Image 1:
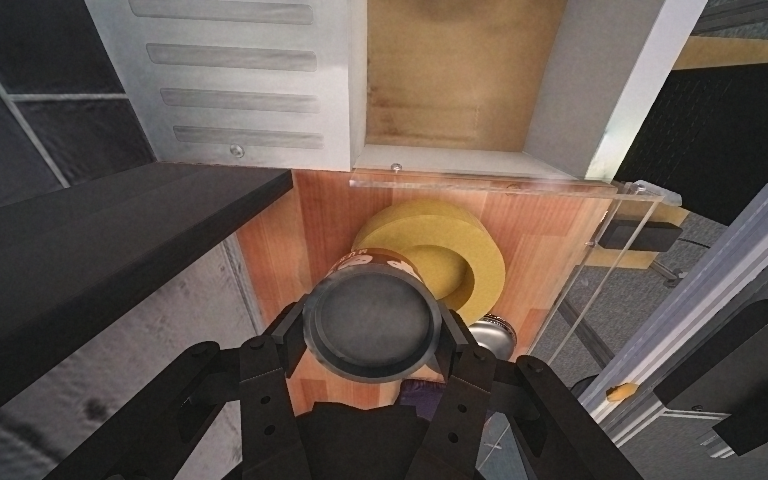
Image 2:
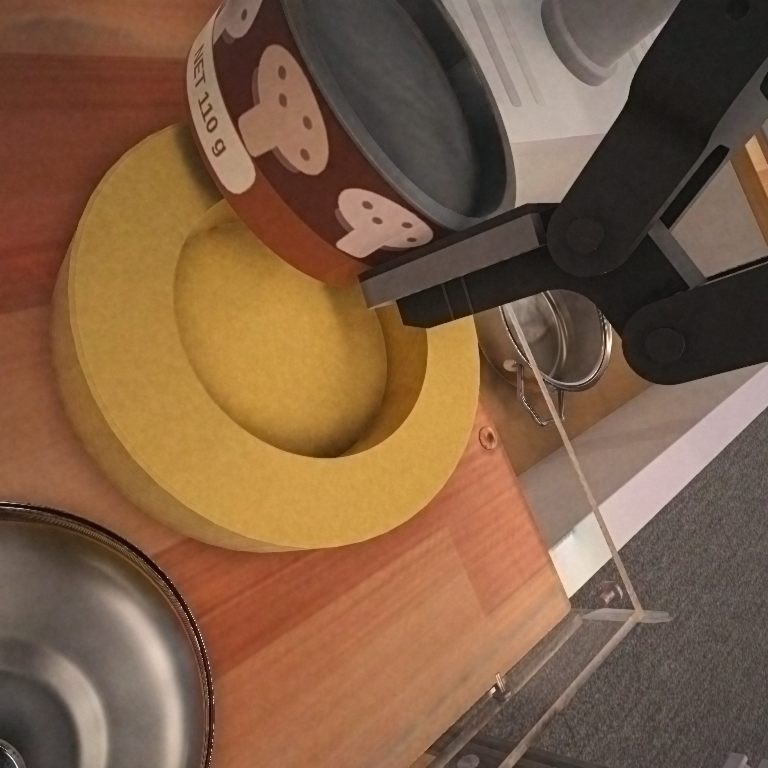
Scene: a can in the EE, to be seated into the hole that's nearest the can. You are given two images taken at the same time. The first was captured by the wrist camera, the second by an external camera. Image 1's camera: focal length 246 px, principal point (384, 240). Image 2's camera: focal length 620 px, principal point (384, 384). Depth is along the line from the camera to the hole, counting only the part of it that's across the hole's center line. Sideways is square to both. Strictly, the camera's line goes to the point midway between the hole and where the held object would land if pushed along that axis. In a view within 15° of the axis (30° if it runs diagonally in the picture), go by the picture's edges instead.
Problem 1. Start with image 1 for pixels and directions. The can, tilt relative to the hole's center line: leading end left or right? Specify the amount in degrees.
2° left
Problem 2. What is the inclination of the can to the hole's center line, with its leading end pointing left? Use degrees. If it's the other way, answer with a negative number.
2
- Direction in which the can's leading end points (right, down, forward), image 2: [-0.73, 0.30, 0.61]
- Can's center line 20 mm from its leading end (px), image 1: (372, 315)
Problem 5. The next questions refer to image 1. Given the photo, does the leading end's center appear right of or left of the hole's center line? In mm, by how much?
30.4 mm left
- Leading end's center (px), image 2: (309, 157)
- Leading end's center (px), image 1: (374, 295)
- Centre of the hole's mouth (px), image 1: (423, 287)
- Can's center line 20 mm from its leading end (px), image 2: (376, 104)
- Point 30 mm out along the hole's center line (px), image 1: (428, 323)
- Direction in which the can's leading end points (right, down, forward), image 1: [0.02, -0.30, 0.95]
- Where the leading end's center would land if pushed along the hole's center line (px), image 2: (278, 192)
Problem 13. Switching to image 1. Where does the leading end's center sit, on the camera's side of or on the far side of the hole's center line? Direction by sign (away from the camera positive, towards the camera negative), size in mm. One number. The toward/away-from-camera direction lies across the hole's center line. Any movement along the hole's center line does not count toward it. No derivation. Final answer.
-7.1
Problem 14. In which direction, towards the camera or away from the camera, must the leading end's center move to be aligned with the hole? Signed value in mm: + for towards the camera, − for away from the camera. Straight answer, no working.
-7.1
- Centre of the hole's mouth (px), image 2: (316, 316)
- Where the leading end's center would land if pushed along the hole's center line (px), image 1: (376, 279)
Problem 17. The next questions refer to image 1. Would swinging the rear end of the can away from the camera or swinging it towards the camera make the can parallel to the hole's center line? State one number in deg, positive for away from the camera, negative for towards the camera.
14
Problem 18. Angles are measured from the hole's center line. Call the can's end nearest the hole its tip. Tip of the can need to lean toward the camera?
Yes
